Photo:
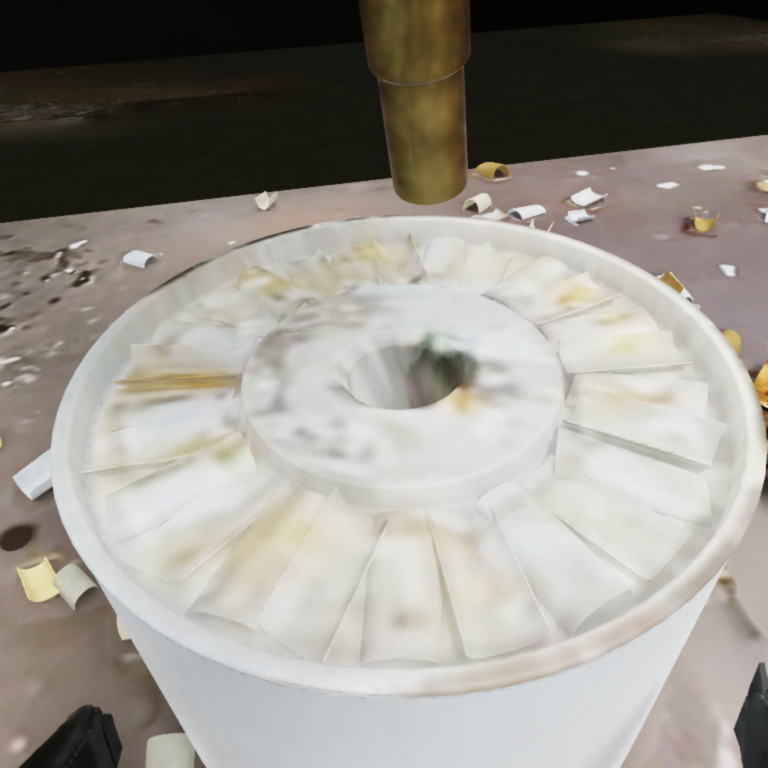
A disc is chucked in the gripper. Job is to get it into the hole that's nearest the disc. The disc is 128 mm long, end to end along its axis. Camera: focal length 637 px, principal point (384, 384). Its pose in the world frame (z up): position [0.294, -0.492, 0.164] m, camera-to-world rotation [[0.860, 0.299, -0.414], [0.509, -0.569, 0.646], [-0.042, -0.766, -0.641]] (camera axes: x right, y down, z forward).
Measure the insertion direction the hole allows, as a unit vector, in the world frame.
[0.00, 0.00, -1.00]
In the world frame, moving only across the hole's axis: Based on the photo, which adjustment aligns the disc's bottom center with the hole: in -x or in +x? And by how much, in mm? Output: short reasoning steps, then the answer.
Move right ≈ -6.1 mm, along [0.88, 0.48, 0.00]
Move away from the camera ≈ -7.8 mm, along [-0.48, 0.88, 0.00]
x: -6.1 × 0.88 + -7.8 × -0.48 = -1.6 mm
Answer: -x, 1.6 mm
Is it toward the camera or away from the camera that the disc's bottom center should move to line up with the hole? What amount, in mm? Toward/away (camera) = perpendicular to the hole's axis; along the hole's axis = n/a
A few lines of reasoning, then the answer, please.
Bottom at (430, 182), hole at (400, 366)
Gap along the axis ≈ 34.9 mm
Pushed straight in, it lands at (429, 342)
Its miss has a component of 22.9 px away from the camera
Scale that way ≈ 2.93 px/mm
Offset = 22.9 / 2.93 = 7.8 mm
Answer: toward, 7.8 mm
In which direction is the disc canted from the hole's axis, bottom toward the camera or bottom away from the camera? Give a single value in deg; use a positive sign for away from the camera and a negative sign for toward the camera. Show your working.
If it were straight, the disc would be seen about 67° from end-on
It's seen about 55° from end-on
Its top leans 67 - 55 = 12° toward the camera, so its bottom points away from the camera
Answer: +12
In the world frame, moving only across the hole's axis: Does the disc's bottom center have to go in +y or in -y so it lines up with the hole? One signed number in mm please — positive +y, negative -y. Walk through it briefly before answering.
Move right ≈ -6.1 mm, along [0.88, 0.48, 0.00]
Move away from the camera ≈ -7.8 mm, along [-0.48, 0.88, 0.00]
y: -6.1 × 0.48 + -7.8 × 0.88 = -9.8 mm
Answer: -9.8
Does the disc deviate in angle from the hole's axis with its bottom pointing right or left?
right
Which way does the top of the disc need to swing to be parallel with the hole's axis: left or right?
right
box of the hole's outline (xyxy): [338, 330, 463, 407]
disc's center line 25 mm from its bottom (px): (417, 36)
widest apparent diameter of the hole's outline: 125 px
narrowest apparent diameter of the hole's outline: 77 px
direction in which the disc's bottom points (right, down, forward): [0.13, 0.61, 0.78]
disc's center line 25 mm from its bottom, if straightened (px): (431, 22)
